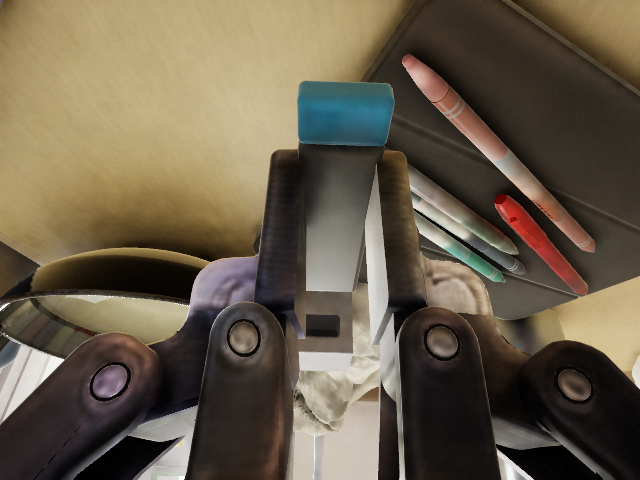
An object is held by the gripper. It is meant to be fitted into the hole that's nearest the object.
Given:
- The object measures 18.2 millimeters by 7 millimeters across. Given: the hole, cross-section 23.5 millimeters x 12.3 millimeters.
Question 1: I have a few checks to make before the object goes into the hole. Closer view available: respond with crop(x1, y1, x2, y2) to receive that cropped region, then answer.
crop(180, 60, 490, 370)
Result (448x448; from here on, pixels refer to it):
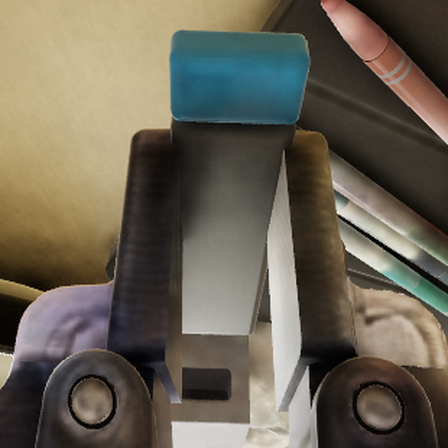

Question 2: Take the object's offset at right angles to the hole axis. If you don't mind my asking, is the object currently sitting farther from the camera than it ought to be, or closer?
closer

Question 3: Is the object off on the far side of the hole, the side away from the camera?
No

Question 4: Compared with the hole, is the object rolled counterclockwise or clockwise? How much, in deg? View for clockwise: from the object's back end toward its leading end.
0°

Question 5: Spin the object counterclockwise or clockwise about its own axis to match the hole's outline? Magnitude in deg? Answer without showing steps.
0°

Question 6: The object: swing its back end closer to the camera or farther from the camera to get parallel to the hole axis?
Closer

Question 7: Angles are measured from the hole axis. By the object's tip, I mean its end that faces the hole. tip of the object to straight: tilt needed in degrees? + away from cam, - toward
+5°

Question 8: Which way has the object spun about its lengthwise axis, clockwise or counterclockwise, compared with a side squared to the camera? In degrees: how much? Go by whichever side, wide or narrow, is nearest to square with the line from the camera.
Counterclockwise, 4°

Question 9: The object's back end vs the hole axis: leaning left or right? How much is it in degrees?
0°

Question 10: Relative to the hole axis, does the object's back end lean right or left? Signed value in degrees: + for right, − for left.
0
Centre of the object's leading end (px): (214, 323)
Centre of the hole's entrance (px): (200, 383)
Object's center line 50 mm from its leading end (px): (228, 165)
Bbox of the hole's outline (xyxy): [167, 367, 231, 400]
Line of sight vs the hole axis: 19°
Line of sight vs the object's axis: 30°
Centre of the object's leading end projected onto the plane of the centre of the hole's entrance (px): (206, 423)
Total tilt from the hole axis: 5°
